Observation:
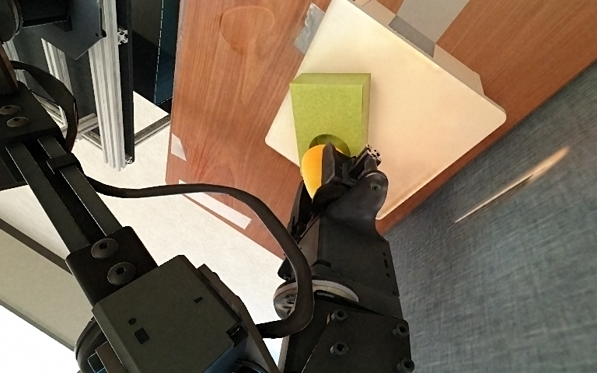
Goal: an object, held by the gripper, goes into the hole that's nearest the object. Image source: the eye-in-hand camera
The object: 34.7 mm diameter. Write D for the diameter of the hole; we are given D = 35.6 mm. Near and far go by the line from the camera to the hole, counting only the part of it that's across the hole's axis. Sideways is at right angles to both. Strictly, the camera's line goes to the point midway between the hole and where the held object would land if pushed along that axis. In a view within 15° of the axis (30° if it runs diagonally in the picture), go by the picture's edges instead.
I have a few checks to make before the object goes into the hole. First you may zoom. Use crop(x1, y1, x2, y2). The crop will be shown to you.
crop(280, 120, 380, 220)
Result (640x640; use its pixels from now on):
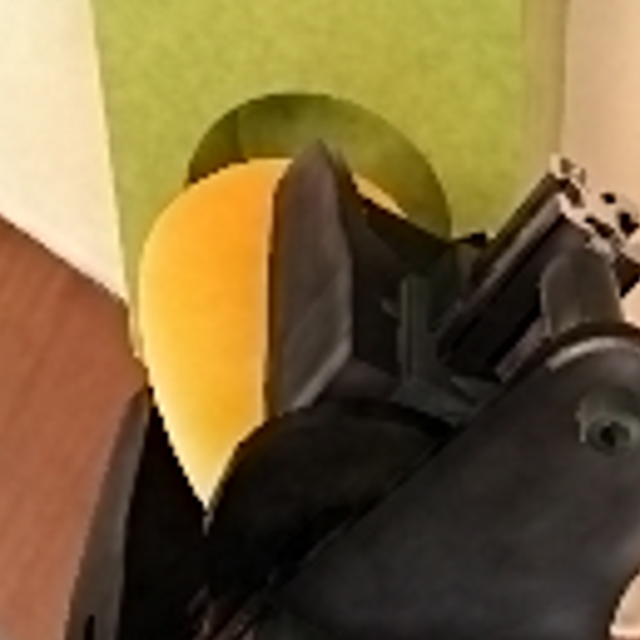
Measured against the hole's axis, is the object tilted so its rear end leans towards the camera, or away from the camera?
Towards
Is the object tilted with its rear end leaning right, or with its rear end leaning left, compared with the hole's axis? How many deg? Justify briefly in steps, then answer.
Leading end at (282, 279)
10 mm back along its center line: (281, 326)
If it were straight, that would be at (255, 324)
The difference has a component of 23.4 px right
At about 8.47 px/mm, that's 23.4 / 8.47 = 2.8 mm
Its rear end leans asin(2.8 / 10) = 16° that way, so its leading end points left
Final answer: Right, 16°
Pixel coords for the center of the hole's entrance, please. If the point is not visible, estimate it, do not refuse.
(315, 217)
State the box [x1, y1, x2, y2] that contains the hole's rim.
[185, 92, 451, 332]
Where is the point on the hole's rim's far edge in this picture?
(260, 310)
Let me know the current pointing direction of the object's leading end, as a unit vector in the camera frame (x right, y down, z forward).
[0.08, -0.62, 0.78]
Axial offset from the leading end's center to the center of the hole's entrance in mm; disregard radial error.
15.2 mm
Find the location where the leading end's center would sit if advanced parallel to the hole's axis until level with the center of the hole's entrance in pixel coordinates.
(319, 216)
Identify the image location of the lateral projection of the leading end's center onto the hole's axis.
(277, 280)
